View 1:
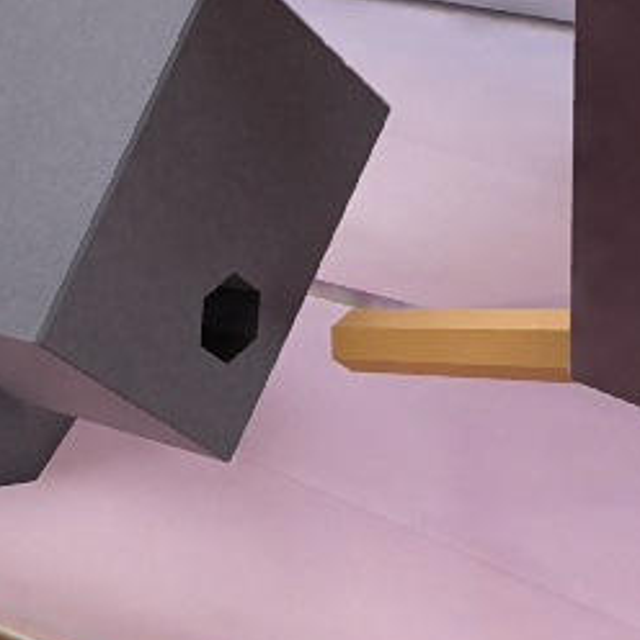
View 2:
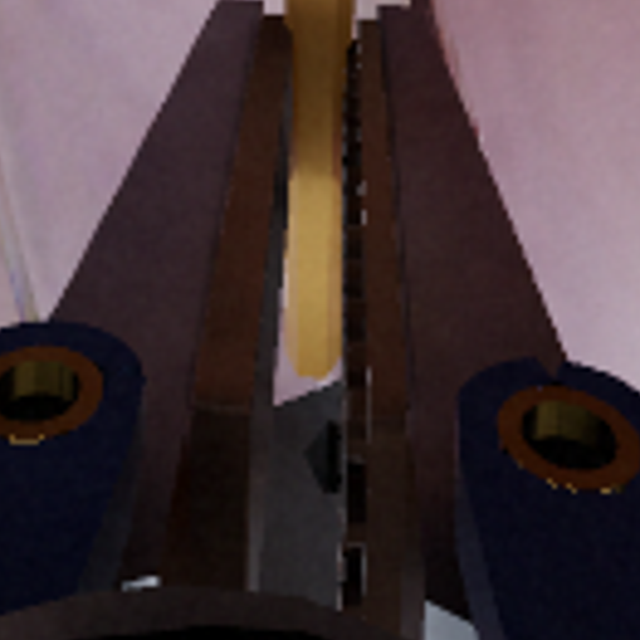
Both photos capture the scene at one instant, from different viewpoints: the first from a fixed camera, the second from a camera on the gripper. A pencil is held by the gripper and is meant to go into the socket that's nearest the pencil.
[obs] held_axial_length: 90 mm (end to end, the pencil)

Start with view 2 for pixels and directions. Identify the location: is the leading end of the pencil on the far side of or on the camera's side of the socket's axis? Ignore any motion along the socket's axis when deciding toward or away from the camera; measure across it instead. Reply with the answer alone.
Far side
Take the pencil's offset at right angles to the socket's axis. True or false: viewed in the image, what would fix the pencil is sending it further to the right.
True
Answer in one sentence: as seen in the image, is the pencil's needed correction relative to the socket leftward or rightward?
Its needed correction is rightward.
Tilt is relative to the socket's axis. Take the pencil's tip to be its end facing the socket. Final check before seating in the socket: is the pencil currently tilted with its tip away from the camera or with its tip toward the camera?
It is tilted with its tip 9° away from the camera.
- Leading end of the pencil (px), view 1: [351, 340]
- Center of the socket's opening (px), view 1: [230, 318]
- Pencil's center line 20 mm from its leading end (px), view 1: [520, 345]
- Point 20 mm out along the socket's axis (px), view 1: [384, 345]
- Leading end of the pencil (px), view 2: [312, 354]
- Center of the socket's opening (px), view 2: [346, 457]
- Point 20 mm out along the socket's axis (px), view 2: [352, 335]
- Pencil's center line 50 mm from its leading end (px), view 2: [318, 54]
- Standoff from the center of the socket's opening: 11.4 mm
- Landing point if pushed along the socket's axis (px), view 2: [310, 421]
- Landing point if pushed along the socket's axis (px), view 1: [268, 325]
